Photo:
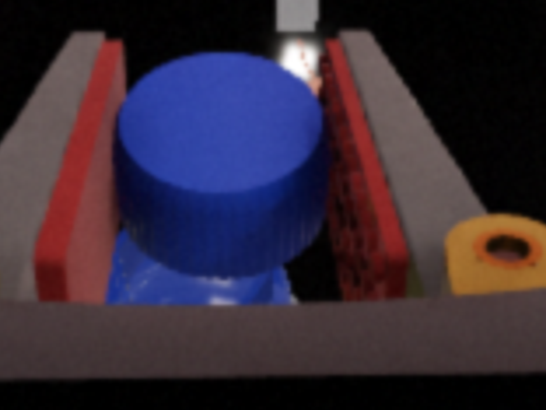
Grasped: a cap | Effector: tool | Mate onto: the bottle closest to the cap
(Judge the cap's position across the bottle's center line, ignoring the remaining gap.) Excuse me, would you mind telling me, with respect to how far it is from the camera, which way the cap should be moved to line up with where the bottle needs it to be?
Nearer the camera
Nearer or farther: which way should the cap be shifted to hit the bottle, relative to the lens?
Nearer
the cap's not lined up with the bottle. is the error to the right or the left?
to the right
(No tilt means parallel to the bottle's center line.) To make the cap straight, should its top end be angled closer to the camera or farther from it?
It should be angled closer to the camera.
